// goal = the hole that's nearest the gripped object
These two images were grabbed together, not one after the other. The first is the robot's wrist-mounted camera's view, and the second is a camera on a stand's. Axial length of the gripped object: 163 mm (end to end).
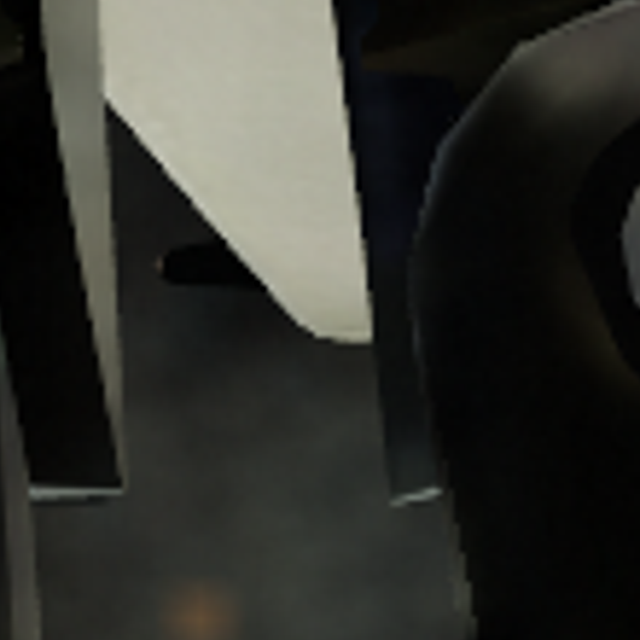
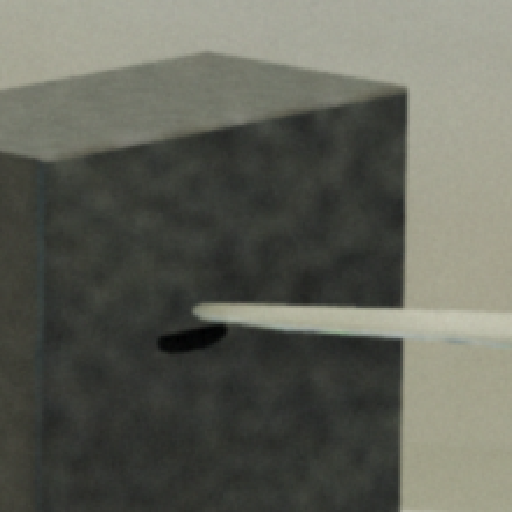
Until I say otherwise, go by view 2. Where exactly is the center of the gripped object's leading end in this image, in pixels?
(193,308)
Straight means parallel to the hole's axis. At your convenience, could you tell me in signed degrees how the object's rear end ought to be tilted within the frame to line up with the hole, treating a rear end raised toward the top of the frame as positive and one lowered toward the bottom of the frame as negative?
-4°
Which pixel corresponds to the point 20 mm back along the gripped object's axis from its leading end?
(351,327)
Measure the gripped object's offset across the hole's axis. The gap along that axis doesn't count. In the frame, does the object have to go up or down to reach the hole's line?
It has to go down in the frame.
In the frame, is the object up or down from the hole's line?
It's up from the line in the frame.
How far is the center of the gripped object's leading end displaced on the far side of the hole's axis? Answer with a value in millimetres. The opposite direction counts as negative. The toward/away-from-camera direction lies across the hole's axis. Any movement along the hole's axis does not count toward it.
-4.1
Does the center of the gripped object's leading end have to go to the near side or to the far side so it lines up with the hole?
far side
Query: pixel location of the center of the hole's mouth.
(192,340)
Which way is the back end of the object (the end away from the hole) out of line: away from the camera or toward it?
Away from the camera
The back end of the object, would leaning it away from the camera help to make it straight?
No
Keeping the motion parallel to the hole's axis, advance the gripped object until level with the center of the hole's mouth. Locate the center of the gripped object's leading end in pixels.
(174,304)
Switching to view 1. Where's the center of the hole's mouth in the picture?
(285,264)
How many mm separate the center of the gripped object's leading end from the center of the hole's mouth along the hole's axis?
2.9 mm
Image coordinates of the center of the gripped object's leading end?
(363,336)
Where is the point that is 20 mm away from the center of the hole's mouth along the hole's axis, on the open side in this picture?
(340,54)
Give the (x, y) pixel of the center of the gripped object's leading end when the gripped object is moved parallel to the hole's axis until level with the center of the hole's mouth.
(355,363)
